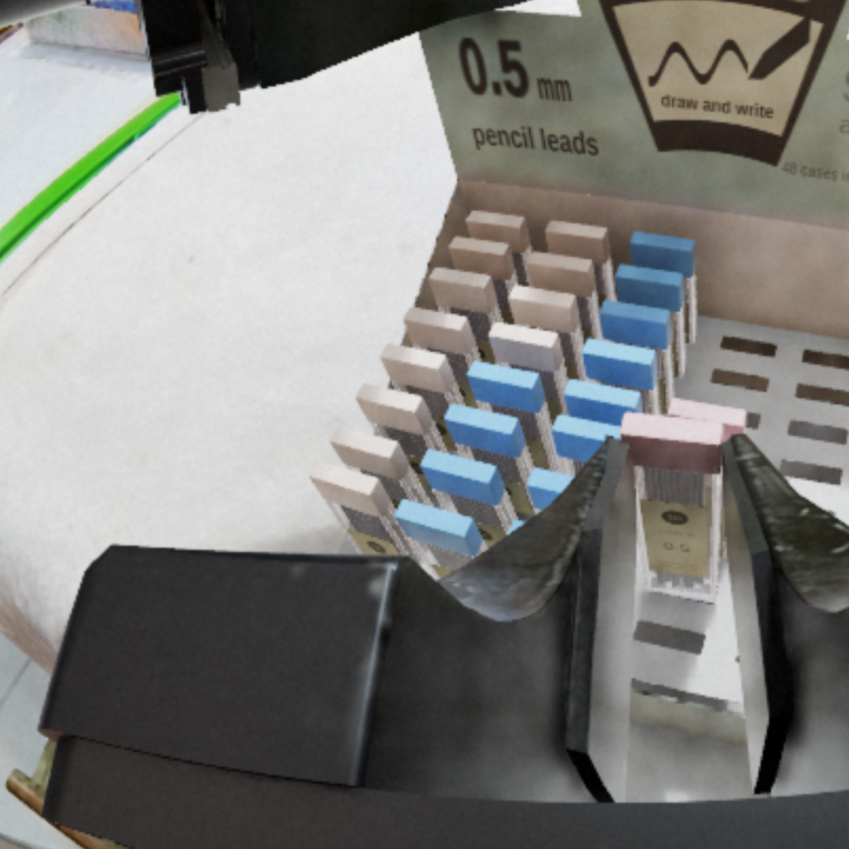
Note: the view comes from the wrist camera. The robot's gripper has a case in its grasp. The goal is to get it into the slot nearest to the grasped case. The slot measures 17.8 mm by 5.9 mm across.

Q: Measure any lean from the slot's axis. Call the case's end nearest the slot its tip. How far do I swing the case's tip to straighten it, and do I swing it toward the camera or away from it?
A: 2°, toward the camera
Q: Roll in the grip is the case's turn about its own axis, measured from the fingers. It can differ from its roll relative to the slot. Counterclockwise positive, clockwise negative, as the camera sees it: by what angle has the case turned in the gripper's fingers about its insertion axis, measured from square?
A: -11°
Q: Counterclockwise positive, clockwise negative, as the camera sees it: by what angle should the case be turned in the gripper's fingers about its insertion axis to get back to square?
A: 11°
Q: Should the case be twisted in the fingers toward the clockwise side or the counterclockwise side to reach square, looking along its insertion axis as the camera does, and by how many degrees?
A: the counterclockwise side, 11 degrees
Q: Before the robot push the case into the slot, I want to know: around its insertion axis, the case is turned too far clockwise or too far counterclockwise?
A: Too far counterclockwise
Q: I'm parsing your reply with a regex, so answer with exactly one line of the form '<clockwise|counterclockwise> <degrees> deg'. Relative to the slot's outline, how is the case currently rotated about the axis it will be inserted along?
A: counterclockwise 5 deg
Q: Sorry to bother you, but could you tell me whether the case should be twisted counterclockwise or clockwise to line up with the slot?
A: Clockwise
